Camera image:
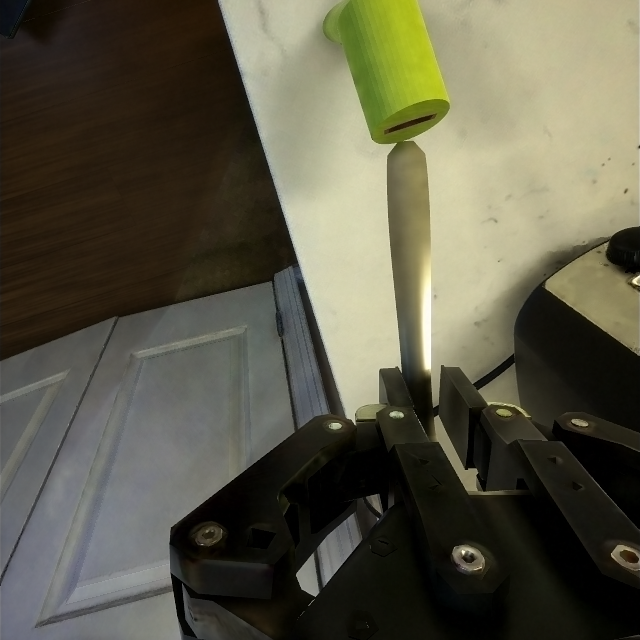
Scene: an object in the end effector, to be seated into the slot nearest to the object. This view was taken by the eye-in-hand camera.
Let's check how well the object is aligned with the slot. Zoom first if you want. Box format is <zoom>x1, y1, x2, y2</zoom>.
<zoom>340, 80, 530, 270</zoom>
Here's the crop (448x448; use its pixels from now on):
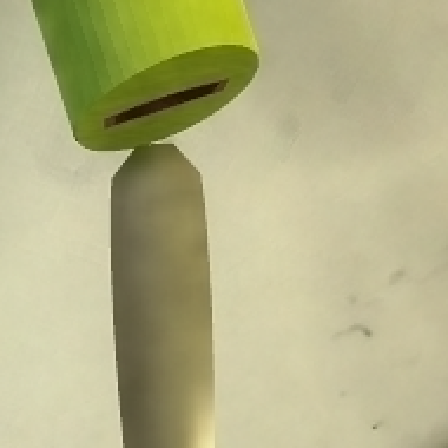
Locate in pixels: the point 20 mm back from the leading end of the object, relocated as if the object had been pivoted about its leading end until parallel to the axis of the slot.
(188, 251)
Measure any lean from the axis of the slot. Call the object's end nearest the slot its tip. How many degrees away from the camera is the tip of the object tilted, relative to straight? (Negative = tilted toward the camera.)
9°
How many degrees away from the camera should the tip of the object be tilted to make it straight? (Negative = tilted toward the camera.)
-9°
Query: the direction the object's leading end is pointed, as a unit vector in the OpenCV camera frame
[-0.03, -1.00, 0.10]
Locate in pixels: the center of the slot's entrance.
(165, 102)
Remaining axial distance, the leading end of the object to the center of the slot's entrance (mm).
7 mm
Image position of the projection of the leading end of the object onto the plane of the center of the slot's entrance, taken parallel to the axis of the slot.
(143, 111)
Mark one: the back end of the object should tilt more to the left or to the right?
right
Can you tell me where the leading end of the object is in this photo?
(154, 146)
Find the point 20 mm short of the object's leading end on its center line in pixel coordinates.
(159, 253)
